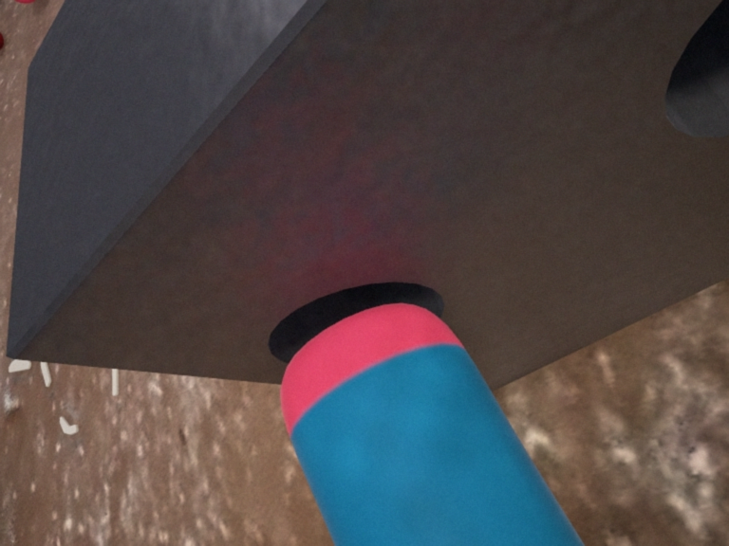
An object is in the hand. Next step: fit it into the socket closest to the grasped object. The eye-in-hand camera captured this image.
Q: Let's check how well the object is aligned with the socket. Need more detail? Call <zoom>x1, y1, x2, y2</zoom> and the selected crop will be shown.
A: <zoom>160, 146, 560, 546</zoom>
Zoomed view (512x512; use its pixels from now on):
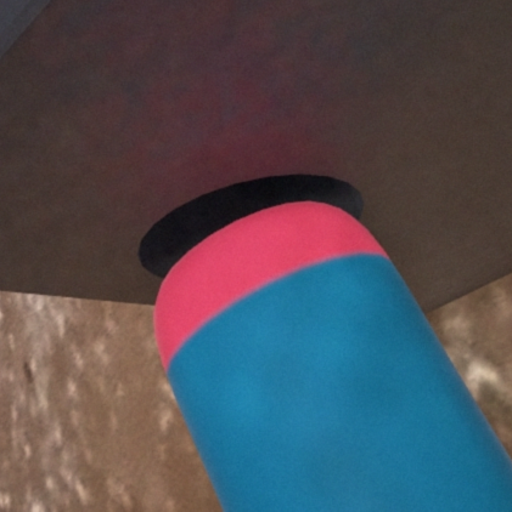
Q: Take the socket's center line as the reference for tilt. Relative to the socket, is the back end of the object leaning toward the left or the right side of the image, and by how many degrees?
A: Toward the right side, 12 degrees
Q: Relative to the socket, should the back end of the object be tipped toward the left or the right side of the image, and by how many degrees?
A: Toward the left side, 12 degrees
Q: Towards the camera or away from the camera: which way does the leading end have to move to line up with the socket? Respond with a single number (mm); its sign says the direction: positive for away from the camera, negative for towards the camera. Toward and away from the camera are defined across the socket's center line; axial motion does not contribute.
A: 3.4
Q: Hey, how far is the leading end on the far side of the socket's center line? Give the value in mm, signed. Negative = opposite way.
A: -3.4
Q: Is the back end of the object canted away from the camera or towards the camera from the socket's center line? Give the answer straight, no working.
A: Towards
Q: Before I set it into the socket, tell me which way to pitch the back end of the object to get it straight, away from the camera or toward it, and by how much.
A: Away from the camera by 2°
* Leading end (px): (249, 257)
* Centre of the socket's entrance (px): (253, 234)
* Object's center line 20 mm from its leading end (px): (318, 393)
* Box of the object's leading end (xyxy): [152, 193, 339, 312]
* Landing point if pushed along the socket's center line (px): (241, 227)
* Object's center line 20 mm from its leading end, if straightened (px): (286, 407)
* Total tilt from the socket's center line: 12°
